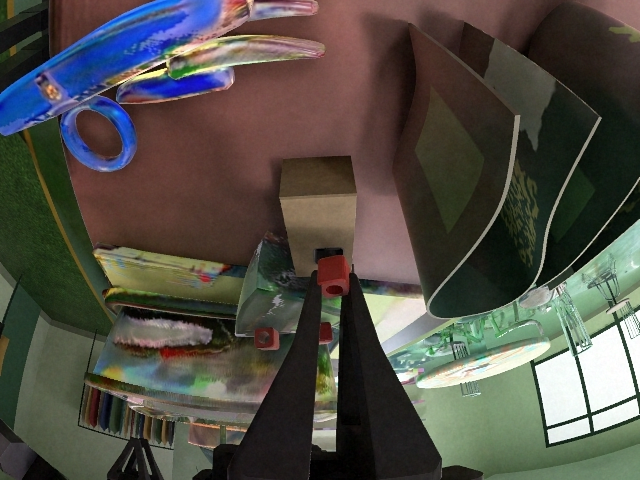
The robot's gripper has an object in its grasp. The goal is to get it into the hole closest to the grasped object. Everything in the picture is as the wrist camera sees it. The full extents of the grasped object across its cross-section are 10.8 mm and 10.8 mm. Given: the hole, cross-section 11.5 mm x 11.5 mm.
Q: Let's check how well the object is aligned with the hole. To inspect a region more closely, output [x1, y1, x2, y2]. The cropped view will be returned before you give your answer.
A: [290, 210, 390, 310]
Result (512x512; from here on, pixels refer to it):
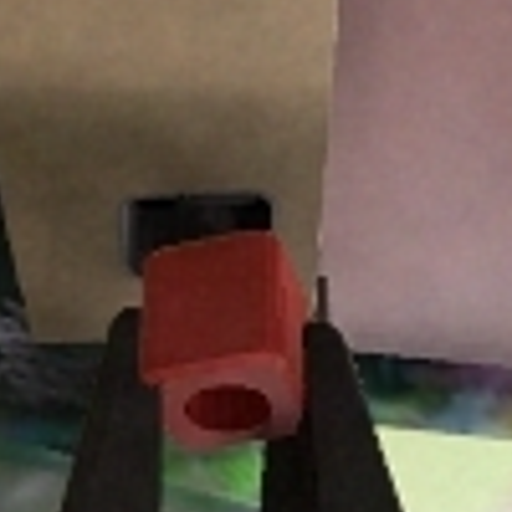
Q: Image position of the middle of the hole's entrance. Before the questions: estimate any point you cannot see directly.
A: (198, 238)
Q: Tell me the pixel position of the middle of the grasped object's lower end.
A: (226, 276)
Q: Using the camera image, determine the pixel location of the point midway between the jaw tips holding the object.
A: (218, 344)
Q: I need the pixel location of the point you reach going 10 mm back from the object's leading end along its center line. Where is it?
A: (227, 386)
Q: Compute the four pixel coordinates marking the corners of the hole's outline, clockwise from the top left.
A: (121, 199), (272, 192), (269, 274), (130, 281)
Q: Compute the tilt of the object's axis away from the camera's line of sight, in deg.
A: 52 degrees
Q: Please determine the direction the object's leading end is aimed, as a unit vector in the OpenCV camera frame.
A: [0.02, -0.74, 0.67]
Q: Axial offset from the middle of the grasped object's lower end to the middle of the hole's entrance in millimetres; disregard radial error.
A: 5 mm
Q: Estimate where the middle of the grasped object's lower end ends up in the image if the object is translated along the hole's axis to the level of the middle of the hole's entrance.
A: (222, 225)
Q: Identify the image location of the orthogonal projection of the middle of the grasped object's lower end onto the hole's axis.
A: (201, 289)
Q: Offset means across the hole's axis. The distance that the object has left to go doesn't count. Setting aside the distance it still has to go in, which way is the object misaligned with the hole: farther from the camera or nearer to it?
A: Nearer
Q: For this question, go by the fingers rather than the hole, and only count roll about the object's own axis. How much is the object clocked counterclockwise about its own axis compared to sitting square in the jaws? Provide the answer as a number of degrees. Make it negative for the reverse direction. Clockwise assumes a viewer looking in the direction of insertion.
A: 25
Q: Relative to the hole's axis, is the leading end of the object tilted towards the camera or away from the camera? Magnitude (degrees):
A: Away, 5 degrees
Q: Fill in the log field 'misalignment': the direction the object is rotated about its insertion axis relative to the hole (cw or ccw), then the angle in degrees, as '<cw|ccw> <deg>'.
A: ccw 17
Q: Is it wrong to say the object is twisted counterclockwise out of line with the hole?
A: No
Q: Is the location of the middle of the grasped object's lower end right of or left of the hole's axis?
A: Right
